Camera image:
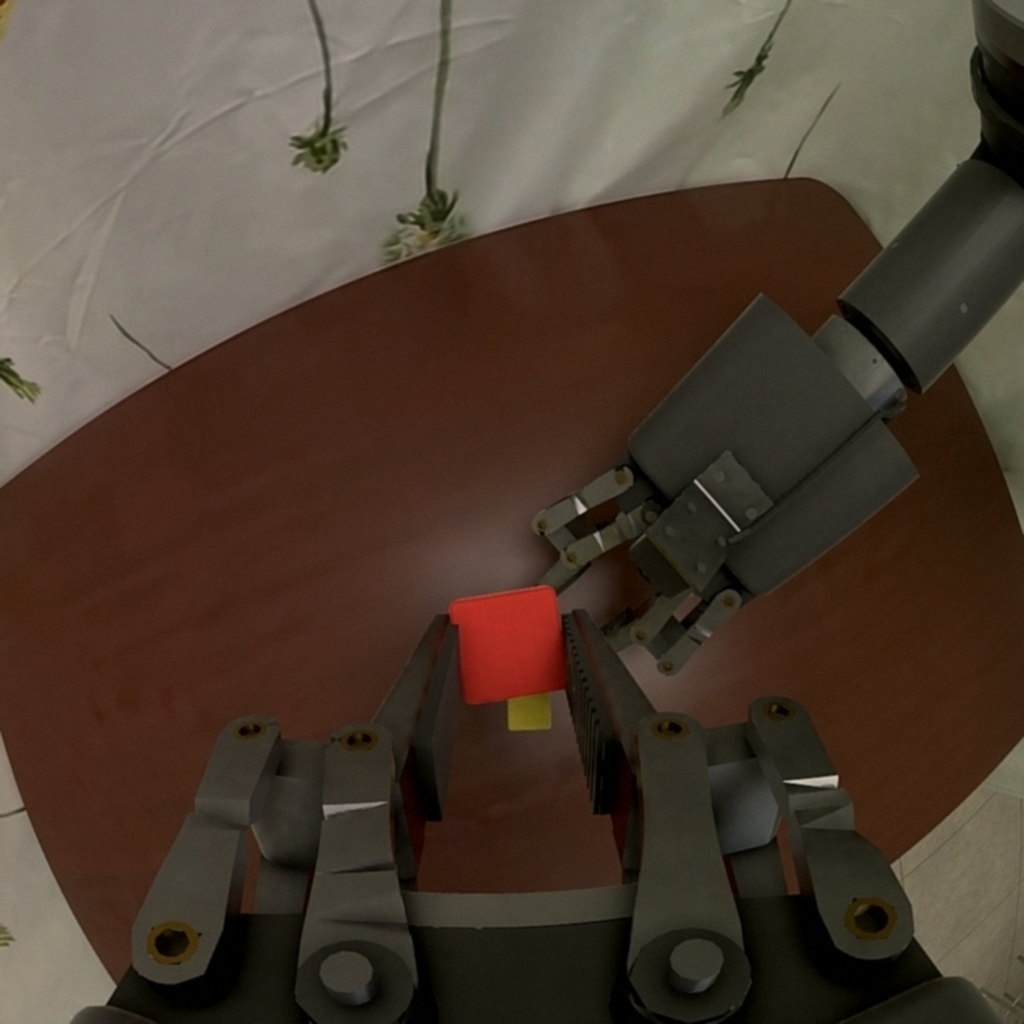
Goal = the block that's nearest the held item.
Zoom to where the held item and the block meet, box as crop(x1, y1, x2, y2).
crop(300, 490, 610, 800)
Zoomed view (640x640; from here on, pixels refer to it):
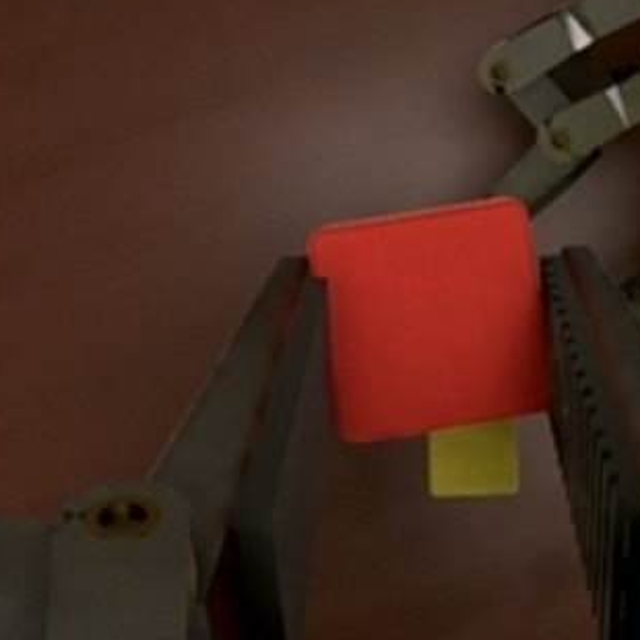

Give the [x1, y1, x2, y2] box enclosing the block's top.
[423, 313, 519, 498]

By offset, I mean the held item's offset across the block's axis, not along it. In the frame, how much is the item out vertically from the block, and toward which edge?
15 mm, toward the top edge

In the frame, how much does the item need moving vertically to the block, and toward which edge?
15 mm, toward the bottom edge

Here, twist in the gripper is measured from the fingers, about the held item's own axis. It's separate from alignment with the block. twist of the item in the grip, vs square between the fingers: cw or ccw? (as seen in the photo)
ccw

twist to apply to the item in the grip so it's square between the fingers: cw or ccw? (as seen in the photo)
cw

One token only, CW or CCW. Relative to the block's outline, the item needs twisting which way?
CW

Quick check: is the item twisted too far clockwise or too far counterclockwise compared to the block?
counterclockwise

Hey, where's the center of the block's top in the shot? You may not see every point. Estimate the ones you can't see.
(471, 407)

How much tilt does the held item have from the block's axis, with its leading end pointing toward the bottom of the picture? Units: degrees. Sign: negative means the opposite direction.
-3

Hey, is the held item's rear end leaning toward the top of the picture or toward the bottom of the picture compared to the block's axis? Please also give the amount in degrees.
Down, 3°

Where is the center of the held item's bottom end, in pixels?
(432, 310)

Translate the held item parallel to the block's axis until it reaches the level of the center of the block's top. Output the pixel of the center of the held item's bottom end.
(433, 309)

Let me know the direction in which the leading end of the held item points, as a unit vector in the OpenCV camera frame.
[0.00, 0.13, 0.99]

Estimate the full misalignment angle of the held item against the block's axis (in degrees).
4°
